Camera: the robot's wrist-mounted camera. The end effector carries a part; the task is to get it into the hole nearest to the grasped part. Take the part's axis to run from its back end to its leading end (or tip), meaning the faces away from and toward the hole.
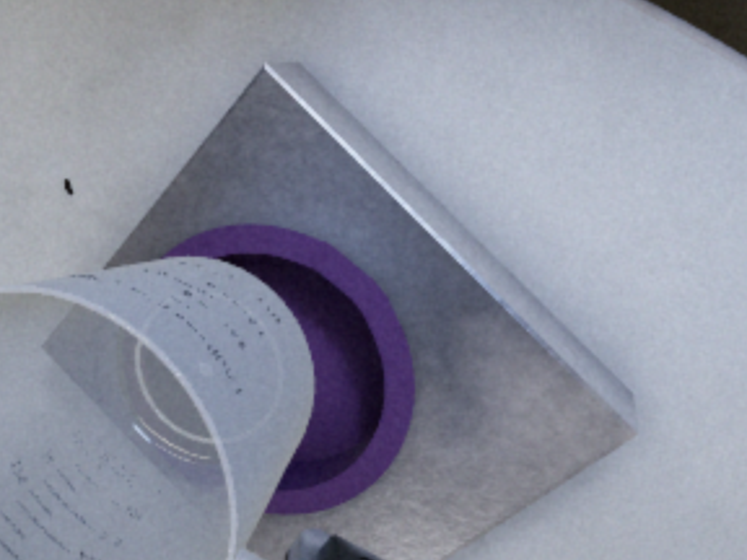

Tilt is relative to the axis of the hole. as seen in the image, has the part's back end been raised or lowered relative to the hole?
it's been raised.
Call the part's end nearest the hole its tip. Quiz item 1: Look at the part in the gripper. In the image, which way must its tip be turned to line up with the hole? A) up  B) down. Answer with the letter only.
A
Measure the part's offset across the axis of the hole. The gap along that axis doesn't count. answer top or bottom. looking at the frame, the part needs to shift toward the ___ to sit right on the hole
bottom
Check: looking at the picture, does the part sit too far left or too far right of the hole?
Too far left
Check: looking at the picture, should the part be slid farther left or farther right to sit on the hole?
Farther right
